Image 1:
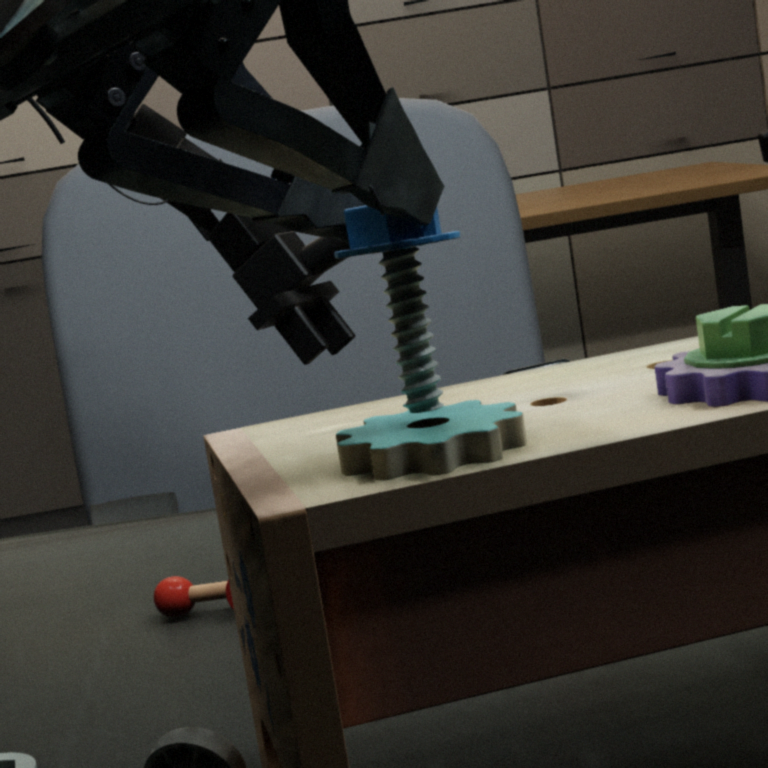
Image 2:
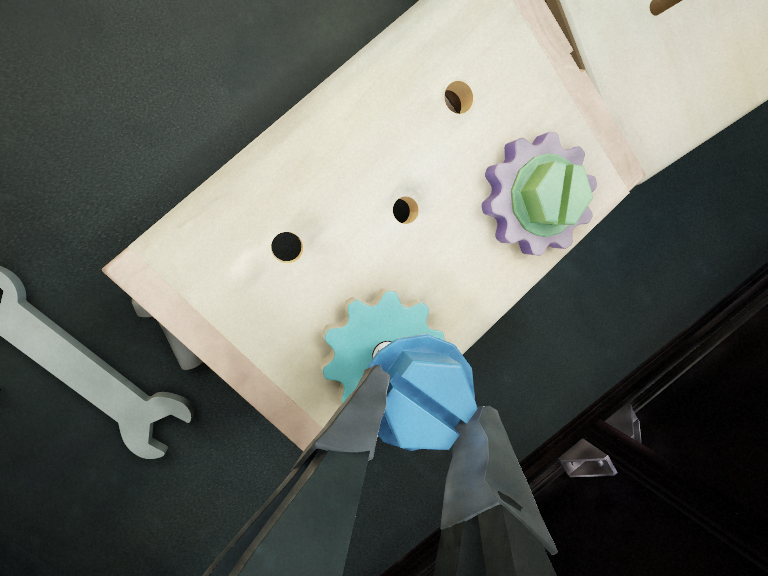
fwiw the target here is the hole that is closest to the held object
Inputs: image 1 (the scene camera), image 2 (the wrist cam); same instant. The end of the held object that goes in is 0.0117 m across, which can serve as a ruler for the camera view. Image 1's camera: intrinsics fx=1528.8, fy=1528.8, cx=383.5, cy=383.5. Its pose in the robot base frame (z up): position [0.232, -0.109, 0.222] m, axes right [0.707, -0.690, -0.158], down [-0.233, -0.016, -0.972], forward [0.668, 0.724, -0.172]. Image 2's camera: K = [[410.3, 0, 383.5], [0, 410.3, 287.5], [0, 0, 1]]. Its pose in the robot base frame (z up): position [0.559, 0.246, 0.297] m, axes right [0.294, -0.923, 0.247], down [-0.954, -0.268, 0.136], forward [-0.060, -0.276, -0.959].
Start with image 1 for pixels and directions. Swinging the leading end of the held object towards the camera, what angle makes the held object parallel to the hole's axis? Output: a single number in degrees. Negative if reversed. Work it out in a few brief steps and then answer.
If it were straight, the held object would be seen about 79° from end-on
It's seen about 83° from end-on
Its rear end leans 83 - 79 = 4° further from the camera, so its leading end points nearer to the camera
So: -4
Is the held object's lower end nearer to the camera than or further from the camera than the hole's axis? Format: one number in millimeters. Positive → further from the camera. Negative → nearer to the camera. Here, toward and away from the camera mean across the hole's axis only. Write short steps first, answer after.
Image 1: leading end at [425, 410], hole at [428, 422]
Image 2: leading end at [386, 354], hole at [386, 355]
Let g be the gap along the axis, d the offset away from image 1's camera, and s the offset to the right in image 1
s ≈ -0.1 mm
In image 1 it looks 3.6 mm out along the axis: 0.98 g + 0.2 d = 3.6
In image 2 it looks -0.4 mm out along the axis: 0.38 g - 0.91 d + 0.17 s = -0.4
Solving: g = 3.3 mm, d = 1.8 mm
So: 1.8
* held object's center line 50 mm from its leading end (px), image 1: [395, 232]
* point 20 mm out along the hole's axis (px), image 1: [416, 352]
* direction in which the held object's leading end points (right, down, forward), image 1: [0.17, 0.98, 0.09]
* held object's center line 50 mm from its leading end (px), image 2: [422, 394]
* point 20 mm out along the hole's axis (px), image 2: [400, 370]
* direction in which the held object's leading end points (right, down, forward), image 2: [-0.20, -0.07, 0.98]
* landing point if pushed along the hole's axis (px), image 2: [384, 351]
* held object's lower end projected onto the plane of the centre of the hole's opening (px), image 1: [427, 421]
